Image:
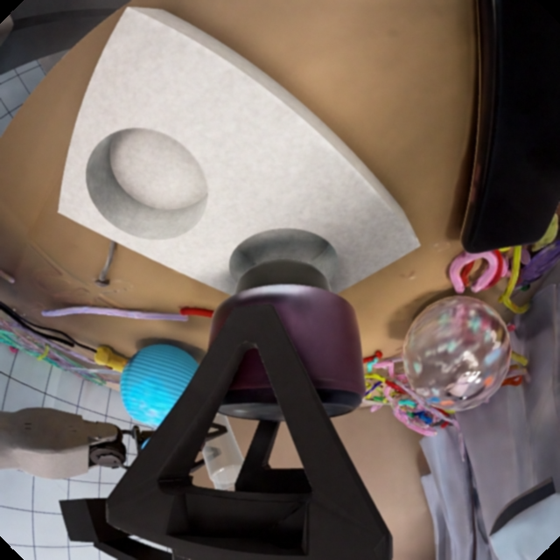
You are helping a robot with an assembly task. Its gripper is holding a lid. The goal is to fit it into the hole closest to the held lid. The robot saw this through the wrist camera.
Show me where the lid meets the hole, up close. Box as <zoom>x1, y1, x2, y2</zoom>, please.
<zoom>190, 170, 410, 390</zoom>
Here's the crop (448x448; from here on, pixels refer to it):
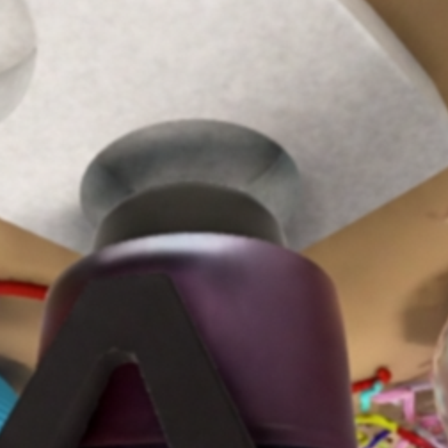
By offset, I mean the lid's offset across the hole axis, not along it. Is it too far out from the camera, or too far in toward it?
Too far out from the camera, 10.2 mm.
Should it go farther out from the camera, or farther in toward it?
Farther in toward the camera, 10.2 mm.
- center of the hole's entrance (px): (190, 202)
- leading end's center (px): (188, 236)
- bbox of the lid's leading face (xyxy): [99, 177, 277, 281]
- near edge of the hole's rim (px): (188, 117)
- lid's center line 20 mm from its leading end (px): (188, 305)
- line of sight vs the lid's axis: 54.9°
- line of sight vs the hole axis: 50.9°
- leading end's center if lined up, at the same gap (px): (190, 212)
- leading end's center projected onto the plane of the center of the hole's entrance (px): (188, 226)
